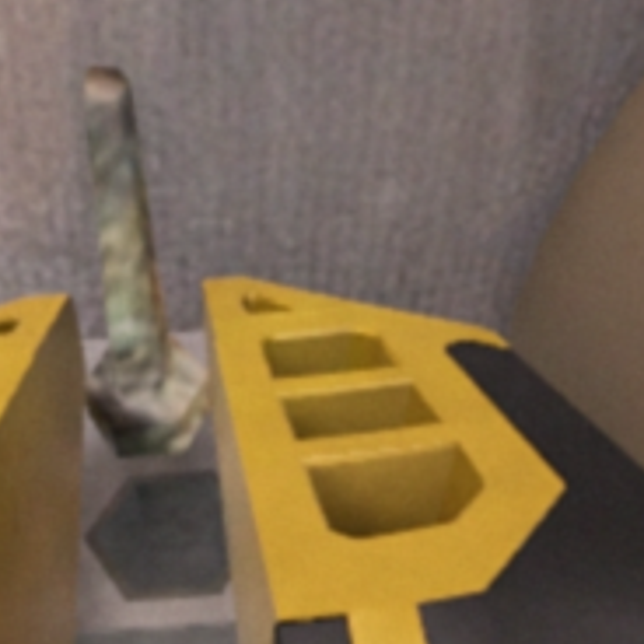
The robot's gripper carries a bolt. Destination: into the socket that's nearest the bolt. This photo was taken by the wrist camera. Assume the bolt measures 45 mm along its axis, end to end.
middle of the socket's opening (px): (171, 532)
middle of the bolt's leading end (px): (149, 411)
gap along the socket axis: 15.8 mm
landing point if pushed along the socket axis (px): (163, 491)
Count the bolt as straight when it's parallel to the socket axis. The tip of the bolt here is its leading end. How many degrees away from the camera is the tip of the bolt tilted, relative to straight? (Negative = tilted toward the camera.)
6°
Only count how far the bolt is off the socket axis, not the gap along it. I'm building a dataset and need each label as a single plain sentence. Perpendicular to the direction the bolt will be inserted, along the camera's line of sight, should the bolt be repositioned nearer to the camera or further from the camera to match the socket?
It should be repositioned nearer to the camera.
